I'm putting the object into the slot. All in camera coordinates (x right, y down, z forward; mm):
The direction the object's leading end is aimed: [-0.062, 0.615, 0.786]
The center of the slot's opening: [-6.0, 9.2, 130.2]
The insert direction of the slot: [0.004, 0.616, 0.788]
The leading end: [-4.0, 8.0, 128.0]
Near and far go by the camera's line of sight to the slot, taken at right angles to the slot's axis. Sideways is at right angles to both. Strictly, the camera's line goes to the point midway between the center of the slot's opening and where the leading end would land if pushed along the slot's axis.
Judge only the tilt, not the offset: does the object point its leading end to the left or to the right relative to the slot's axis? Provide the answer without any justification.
Left
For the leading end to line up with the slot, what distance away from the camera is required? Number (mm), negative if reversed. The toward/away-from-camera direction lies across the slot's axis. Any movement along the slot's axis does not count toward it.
1
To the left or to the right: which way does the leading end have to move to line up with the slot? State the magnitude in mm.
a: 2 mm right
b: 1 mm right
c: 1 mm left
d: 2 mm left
d
